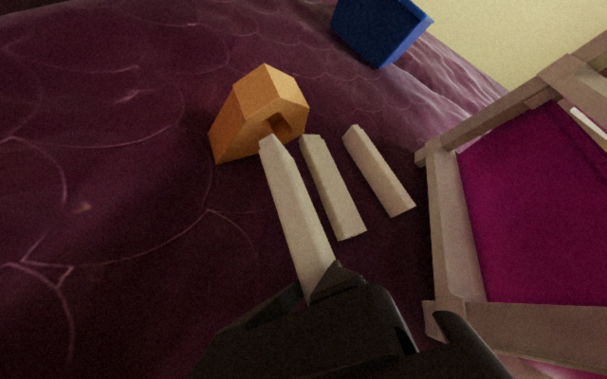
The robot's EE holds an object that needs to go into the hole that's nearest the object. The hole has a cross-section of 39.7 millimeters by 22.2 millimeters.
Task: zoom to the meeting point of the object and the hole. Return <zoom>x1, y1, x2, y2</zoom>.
<zoom>160, 60, 430, 330</zoom>
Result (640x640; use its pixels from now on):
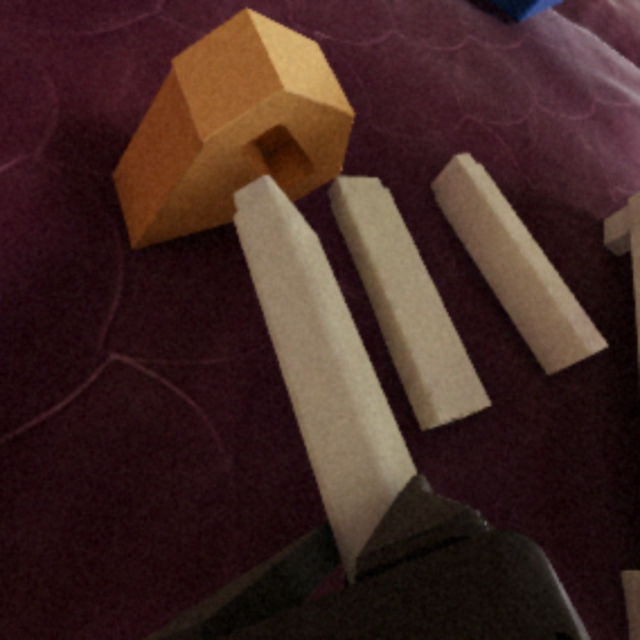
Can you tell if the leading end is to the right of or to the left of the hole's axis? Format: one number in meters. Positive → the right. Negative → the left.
-0.0116
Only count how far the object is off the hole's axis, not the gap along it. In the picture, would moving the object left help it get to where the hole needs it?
No
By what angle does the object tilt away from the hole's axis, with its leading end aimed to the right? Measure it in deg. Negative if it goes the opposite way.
1
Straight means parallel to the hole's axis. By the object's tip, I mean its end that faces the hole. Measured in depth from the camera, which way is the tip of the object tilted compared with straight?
Away from the camera
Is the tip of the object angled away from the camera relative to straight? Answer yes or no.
yes
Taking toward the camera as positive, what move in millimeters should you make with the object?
-12.1 mm
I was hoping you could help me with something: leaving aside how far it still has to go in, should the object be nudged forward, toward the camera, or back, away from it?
back
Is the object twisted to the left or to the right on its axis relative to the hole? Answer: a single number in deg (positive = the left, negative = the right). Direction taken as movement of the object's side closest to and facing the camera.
-1
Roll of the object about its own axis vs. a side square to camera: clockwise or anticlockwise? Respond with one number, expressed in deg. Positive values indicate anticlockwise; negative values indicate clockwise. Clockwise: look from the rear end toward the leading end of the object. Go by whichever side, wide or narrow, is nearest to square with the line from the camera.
15
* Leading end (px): [270, 208]
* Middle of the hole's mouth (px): [280, 160]
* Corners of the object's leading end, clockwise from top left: [230, 195], [267, 173], [305, 219], [273, 237]
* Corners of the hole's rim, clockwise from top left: [236, 149], [281, 121], [317, 170], [279, 192]
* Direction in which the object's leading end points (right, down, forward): [-0.34, -0.82, 0.46]
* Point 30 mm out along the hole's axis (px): [303, 213]
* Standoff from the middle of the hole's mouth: 0.0298 m
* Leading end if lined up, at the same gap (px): [303, 212]
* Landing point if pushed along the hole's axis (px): [248, 153]
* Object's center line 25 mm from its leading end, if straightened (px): [291, 259]
